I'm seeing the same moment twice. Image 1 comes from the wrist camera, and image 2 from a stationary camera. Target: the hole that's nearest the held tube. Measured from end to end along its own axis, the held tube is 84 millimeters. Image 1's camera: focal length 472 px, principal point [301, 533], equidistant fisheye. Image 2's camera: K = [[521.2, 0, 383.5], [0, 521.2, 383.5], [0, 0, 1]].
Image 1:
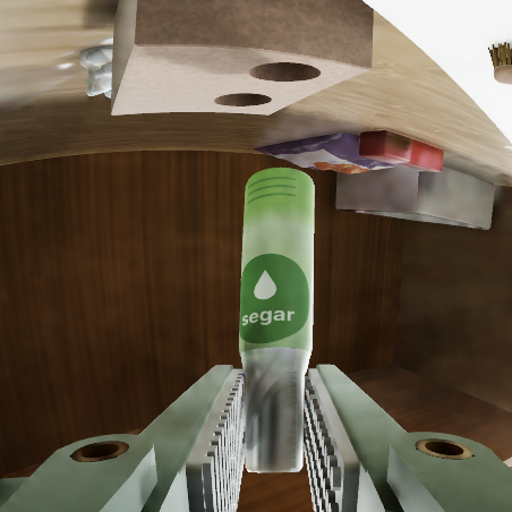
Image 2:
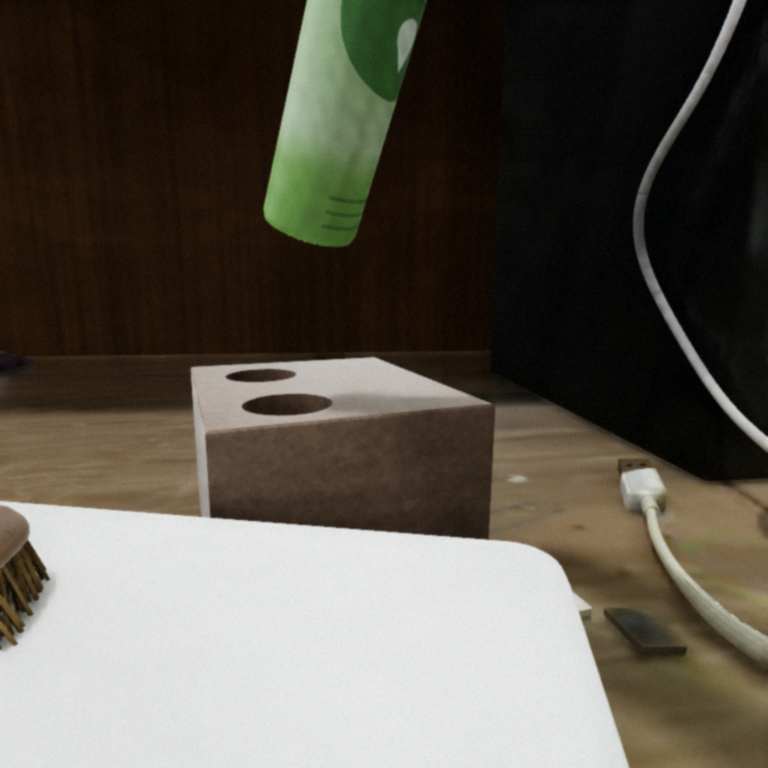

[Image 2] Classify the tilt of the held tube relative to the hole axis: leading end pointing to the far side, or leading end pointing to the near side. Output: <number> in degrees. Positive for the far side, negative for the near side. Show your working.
If it were straight, the held tube would be seen about 95° from end-on
It's seen about 73° from end-on
Its rear end leans 95 - 73 = 22° to the near side, so its leading end points to the far side
Final answer: 22
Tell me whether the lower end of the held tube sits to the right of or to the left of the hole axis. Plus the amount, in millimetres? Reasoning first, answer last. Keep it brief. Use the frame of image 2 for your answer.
Leading end at [308, 230], hole at [288, 403]
Gap along the axis ≈ 38.3 mm
Pushed straight in, it lands at [312, 410]
Its miss has a component of 23.9 px right
Scale that way ≈ 4.47 px/mm
Offset = 23.9 / 4.47 = 5.3 mm
Final answer: 5.3 mm right
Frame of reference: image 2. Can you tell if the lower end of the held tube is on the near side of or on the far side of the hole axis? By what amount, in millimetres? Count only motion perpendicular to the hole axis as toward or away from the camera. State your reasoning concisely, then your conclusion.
Image 2: leading end at [308, 230], hole at [288, 403]
Image 1: leading end at [279, 182], hole at [284, 72]
Let g be the gap along the axis, d the offset away from image 2's camera, and s the offset to the right in image 2
s ≈ 5.4 mm
In image 2 it looks 35.6 mm out along the axis: 0.97 g + 0.23 d - 0.01 s = 35.6
In image 1 it looks -0.4 mm across the axis (right is positive): -0.58 d - 0.82 s = -0.4
Solving: g = 38.4 mm, d = -6.9 mm
Final answer: 6.9 mm to the near side
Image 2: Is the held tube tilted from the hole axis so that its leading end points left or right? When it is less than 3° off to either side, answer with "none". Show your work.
Leading end at [308, 230]
30 mm back along its center line: [348, 69]
If it were straight, that would be at [305, 70]
The difference has a component of 40.1 px right
At about 5.4 px/mm, that's 40.1 / 5.4 = 7.4 mm
Its rear end leans asin(7.4 / 30) = 14° that way, so its leading end points left
Final answer: left
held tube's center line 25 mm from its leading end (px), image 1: [279, 257]
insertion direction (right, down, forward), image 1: [0.03, -0.79, -0.61]
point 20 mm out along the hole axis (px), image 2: [285, 317]
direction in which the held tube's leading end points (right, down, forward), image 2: [-0.31, 0.81, 0.50]
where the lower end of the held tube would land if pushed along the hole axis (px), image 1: [283, 64]
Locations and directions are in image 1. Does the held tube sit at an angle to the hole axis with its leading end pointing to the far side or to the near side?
far side
